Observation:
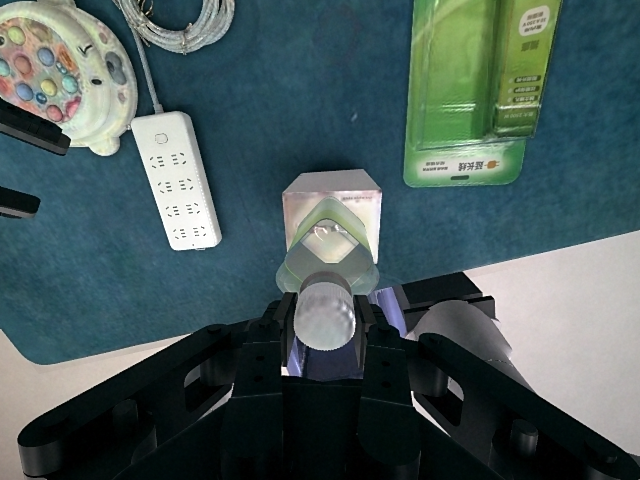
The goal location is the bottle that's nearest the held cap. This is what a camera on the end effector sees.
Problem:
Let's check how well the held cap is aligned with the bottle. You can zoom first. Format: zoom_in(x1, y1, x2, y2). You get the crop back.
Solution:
zoom_in(250, 240, 360, 350)
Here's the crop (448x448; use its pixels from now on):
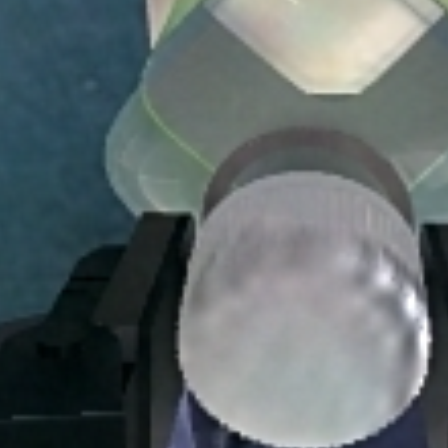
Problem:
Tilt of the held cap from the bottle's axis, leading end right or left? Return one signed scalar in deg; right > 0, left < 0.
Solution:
-1
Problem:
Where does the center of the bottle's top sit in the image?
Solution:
(306, 226)
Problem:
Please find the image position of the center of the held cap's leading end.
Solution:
(306, 271)
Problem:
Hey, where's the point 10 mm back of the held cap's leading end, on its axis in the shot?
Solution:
(304, 316)
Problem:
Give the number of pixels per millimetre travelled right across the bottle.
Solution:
6.7
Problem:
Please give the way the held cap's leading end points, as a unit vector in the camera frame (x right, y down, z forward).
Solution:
[0.04, -0.36, 0.93]
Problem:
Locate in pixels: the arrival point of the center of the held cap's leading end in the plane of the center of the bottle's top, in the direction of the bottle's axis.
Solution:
(309, 223)
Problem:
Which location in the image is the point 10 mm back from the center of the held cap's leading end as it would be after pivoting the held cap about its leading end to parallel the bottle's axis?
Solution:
(302, 314)
